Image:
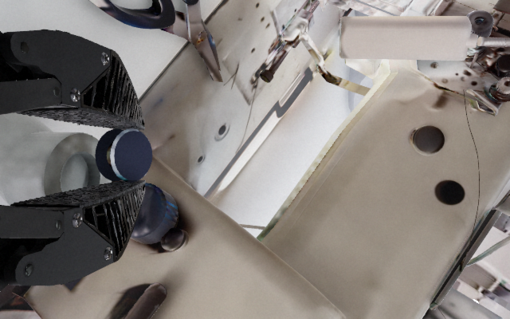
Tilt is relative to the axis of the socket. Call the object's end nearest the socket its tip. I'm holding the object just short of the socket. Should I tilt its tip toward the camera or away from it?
Toward the camera.
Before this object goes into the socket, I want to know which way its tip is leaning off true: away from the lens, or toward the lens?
Away from the lens
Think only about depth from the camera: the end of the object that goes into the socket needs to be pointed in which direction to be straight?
Toward the camera
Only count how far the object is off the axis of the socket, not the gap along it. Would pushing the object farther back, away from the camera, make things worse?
Yes
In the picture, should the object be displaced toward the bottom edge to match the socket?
Yes
